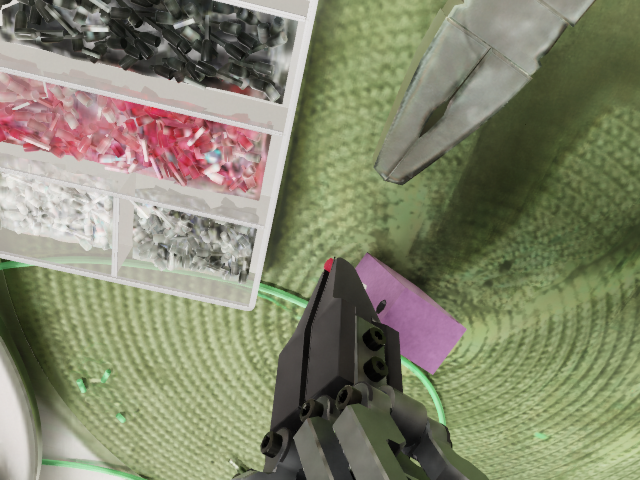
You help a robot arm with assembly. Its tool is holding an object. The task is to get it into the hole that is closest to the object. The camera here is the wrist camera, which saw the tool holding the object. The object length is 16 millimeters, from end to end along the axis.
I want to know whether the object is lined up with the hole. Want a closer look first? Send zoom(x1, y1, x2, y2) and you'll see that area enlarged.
zoom(300, 230, 420, 350)
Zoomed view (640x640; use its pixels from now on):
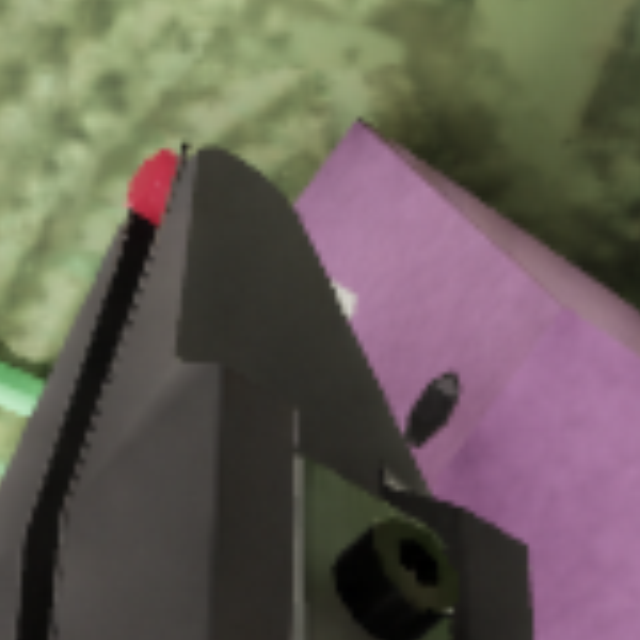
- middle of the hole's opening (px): [432, 409]
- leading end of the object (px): [344, 315]
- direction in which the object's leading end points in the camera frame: [0.78, 0.55, 0.29]
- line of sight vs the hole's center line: 64.6 degrees
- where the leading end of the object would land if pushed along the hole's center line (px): [473, 401]
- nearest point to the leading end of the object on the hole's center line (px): [305, 325]
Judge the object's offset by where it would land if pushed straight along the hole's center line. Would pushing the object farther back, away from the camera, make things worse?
No
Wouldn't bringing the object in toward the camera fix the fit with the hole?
No
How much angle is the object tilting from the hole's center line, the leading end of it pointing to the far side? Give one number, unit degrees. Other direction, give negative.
-0.2
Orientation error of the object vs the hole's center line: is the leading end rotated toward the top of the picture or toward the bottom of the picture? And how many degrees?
0.7 degrees down
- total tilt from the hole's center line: 0.7 degrees
